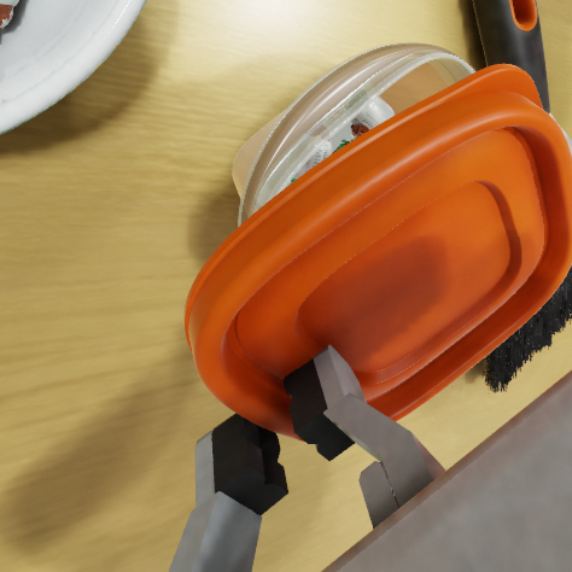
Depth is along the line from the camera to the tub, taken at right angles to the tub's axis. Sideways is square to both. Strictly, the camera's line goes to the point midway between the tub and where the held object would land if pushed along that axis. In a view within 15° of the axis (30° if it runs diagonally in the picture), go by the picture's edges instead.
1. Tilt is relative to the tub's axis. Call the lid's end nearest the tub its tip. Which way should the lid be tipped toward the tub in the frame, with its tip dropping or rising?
dropping
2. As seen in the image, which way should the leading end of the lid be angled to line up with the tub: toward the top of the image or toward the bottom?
bottom
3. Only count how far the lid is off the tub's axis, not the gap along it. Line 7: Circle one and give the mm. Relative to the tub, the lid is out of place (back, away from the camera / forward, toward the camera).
Forward, toward the camera, 18 mm
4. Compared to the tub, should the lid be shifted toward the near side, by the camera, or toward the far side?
Toward the far side, 18 mm.
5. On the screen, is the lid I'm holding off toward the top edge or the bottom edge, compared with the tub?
bottom
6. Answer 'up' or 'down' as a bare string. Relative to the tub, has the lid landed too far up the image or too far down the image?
down
